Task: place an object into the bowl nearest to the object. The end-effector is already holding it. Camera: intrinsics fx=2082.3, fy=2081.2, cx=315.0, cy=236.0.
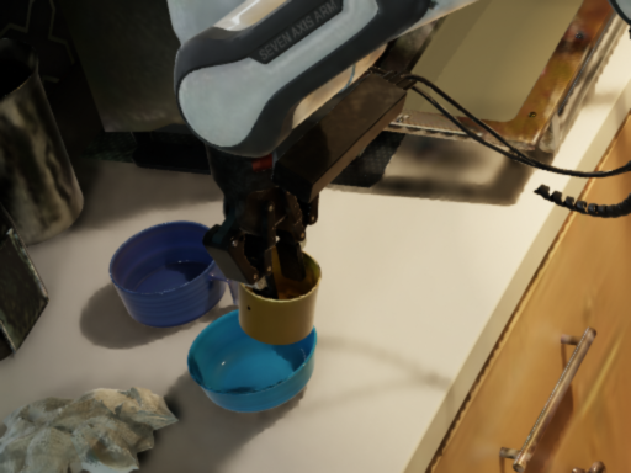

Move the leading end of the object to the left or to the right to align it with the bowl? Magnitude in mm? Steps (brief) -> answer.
Lower end at (276, 319), bowl at (251, 347)
Gap along the axis ≈ 41.2 mm
Pushed straight in, it lands at (287, 354)
Its miss has a component of 32.0 px to the right
Scale that way ≈ 1.14 px/mm
Offset = 32.0 / 1.14 = 28.1 mm
Answer: 28.1 mm left
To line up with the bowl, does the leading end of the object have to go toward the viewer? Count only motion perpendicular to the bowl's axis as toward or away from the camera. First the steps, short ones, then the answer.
Lower end at (276, 319), bowl at (251, 347)
Gap along the axis ≈ 41.2 mm
Pushed straight in, it lands at (287, 354)
Its miss has a component of 17.7 px toward the viewer
Scale that way ≈ 0.73 px/mm
Offset = 17.7 / 0.73 = 24.2 mm
Answer: No
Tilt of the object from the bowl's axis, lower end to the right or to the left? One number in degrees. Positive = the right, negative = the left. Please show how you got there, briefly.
Lower end at (276, 319)
50 mm back along its center line: (278, 277)
If it were straight, that would be at (262, 275)
The difference has a component of 14.4 px to the right
At about 1.18 px/mm, that's 14.4 / 1.18 = 12.2 mm
Its back end leans asin(12.2 / 50) = 14° that way, so its lower end points to the left
Answer: -14
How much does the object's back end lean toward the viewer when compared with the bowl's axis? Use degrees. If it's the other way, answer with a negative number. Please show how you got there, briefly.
Lower end at (276, 319)
50 mm back along its center line: (278, 277)
If it were straight, that would be at (262, 275)
The difference has a component of 4.0 px toward the viewer
At about 0.72 px/mm, that's 4.0 / 0.72 = 5.6 mm
Its back end leans asin(5.6 / 50) = 6° that way, so its lower end points away from the viewer
Answer: 6
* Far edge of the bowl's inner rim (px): (239, 309)
